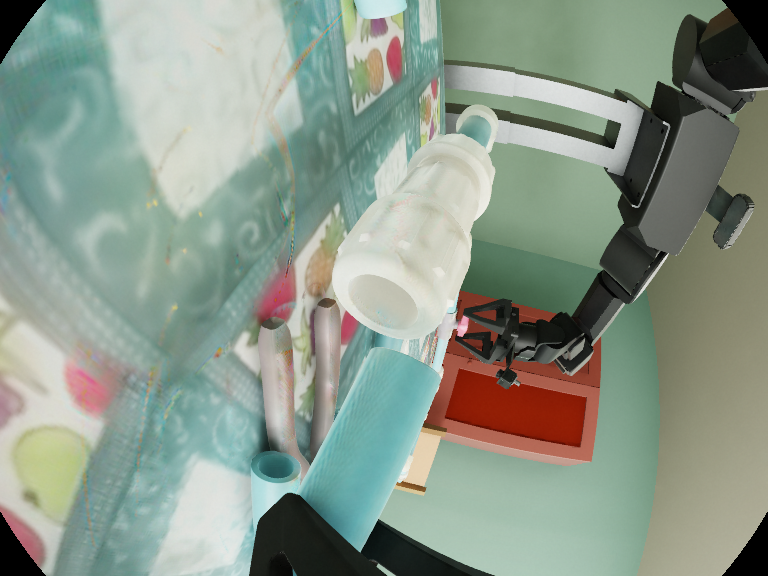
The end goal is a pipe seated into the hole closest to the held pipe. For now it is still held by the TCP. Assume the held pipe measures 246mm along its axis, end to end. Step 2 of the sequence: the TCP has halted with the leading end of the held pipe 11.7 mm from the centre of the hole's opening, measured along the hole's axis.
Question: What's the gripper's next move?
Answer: Swing the pipe's back end 10° towards the camera, pivoting on its leading end. Move the pipe 14 mm left and 3 mm towards the camera. Then guide it straight in.
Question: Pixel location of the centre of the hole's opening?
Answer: (381, 304)
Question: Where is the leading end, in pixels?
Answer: (407, 362)
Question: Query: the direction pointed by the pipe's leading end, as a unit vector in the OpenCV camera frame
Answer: [0.42, -0.79, 0.45]
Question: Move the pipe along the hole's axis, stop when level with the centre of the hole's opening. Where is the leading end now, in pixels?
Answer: (421, 330)
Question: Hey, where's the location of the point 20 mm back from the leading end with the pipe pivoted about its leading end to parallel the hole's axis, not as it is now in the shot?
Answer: (376, 427)
